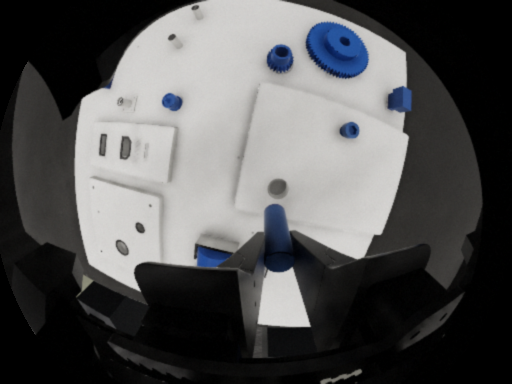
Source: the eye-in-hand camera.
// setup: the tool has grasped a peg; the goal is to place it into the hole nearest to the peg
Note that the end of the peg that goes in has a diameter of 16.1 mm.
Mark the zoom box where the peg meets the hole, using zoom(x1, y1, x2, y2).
zoom(200, 140, 340, 280)
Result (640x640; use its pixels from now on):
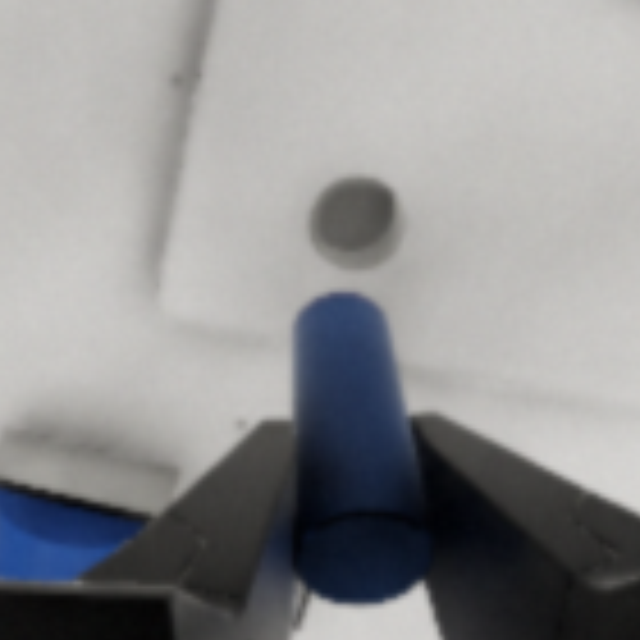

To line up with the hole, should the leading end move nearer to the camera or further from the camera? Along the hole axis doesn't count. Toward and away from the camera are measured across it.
nearer

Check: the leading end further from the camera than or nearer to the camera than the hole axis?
further

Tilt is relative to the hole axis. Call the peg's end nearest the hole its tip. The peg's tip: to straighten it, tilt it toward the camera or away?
Away, by 10°.

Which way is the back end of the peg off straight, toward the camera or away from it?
Away from the camera, by 10°.

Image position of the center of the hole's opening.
(357, 224)

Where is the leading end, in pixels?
(340, 333)

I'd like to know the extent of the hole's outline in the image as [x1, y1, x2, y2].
[309, 176, 404, 270]

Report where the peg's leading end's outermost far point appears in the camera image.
(354, 373)

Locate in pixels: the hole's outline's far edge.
(370, 268)

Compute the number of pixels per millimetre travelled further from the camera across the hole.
5.6

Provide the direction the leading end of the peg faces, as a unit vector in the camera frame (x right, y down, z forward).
[0.03, -0.42, 0.91]

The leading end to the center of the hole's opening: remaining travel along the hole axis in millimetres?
Unclear from nearly end-on: about 5 to 21 mm. A look from the side would settle it.

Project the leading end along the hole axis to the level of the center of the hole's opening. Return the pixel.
(334, 304)
